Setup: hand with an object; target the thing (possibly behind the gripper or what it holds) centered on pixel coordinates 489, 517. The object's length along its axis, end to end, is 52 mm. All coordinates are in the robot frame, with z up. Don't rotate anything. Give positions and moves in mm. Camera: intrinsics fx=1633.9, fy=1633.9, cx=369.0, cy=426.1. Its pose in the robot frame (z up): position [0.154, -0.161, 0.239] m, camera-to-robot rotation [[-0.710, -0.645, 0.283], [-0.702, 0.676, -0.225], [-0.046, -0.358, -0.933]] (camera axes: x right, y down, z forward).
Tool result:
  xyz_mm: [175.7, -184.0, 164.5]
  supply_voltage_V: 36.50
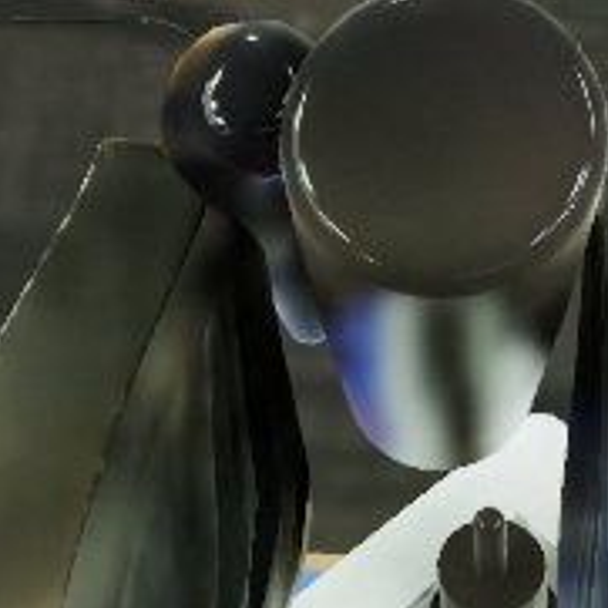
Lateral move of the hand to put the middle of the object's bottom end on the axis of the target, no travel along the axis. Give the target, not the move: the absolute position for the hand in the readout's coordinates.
[171.7, -185.3, 164.5]
